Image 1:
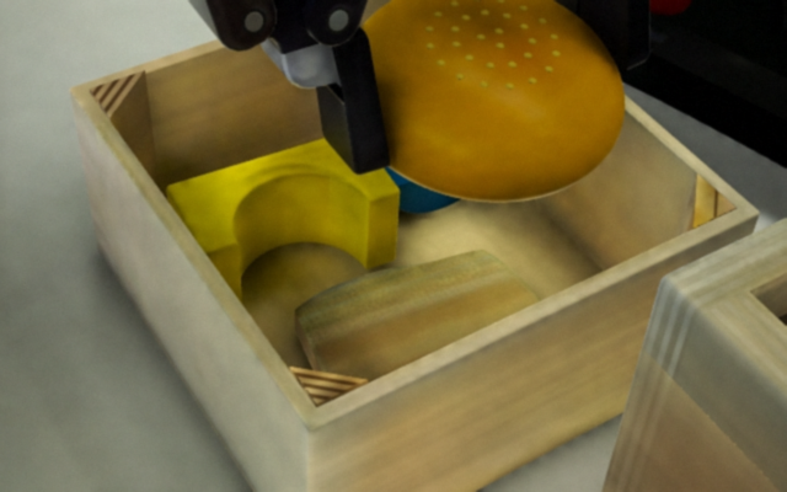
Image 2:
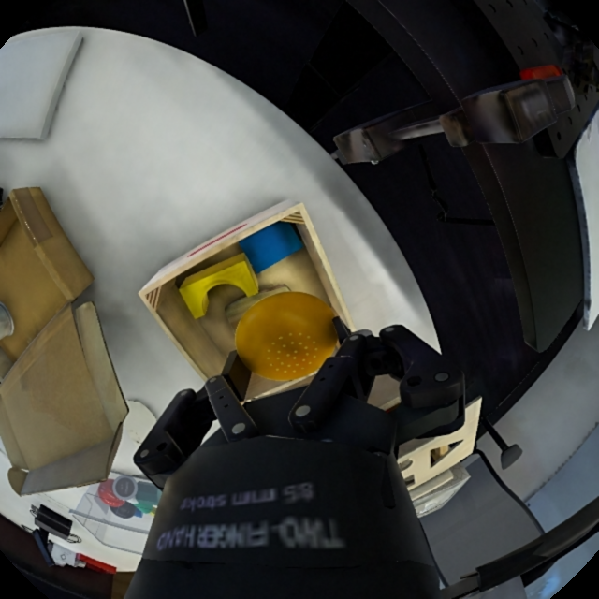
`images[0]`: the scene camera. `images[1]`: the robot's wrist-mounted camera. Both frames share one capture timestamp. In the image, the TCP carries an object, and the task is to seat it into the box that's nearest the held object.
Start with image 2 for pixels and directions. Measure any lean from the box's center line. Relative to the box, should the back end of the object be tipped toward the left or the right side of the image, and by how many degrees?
Toward the left side, 2 degrees

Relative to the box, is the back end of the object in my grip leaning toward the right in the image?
Yes

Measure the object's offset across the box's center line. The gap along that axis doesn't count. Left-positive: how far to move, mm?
18.7 mm

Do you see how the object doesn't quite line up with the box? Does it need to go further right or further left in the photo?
It needs to go further left.

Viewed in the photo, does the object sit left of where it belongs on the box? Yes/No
No

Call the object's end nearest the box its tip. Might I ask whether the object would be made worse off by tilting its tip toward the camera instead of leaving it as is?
Yes

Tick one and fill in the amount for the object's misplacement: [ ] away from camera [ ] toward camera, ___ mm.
Away from camera, 3.3 mm

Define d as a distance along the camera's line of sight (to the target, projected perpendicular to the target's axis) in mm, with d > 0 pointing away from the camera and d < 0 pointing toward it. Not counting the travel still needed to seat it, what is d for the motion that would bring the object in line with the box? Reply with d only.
-3.3
